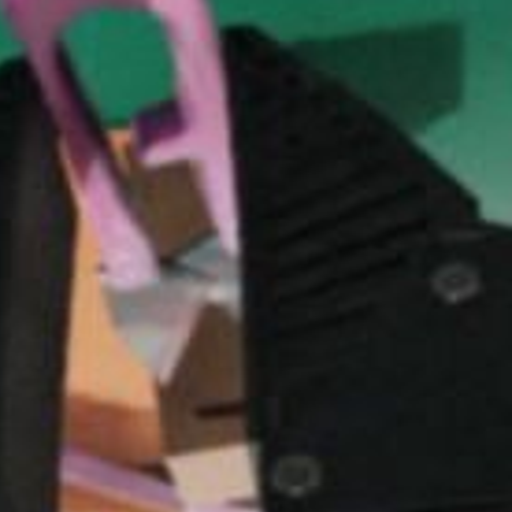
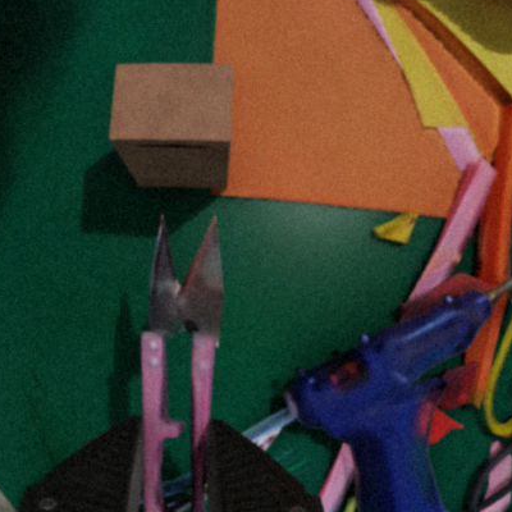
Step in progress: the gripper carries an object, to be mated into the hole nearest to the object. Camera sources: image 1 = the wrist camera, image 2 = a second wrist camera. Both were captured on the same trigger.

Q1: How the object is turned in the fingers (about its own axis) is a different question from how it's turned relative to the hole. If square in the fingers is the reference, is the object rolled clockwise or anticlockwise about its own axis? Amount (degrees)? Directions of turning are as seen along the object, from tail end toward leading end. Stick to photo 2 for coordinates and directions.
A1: anticlockwise, 15°
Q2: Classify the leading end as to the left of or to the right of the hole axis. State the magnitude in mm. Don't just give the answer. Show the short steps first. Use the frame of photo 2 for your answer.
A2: Leading end at (188, 213), hole at (173, 146)
Gap along the axis ≈ 25.9 mm
Pushed straight in, it lands at (191, 145)
Its miss has a component of 17.9 px to the right
Scale that way ≈ 2.71 px/mm
Offset = 17.9 / 2.71 = 6.6 mm
Final answer: right, 6.6 mm
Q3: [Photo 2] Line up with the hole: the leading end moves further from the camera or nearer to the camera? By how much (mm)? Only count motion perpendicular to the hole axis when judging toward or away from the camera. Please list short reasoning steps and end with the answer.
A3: Photo 2: leading end at (188, 213), hole at (173, 146)
Photo 1: leading end at (216, 364), hole at (267, 404)
Let g be the gap along the axis, d the offset away from photo 2's camera, and s the offset to the right in photo 2
s ≈ 6.6 mm
In photo 2 it looks 23.9 mm out along the axis: 0.95 g + 0.32 d - 0.01 s = 23.9
In photo 1 it looks 9.3 mm out along the axis: 0.37 g + 0.91 d + 0.17 s = 9.3
Solving: g = 25.7 mm, d = -1.5 mm
Final answer: further, 1.5 mm
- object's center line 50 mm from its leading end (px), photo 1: (170, 233)
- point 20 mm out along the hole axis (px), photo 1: (256, 364)
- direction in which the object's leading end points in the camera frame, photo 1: [0.17, 0.50, 0.85]
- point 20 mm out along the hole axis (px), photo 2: (170, 198)
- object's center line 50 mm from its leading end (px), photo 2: (183, 354)
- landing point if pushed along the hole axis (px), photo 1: (233, 416)
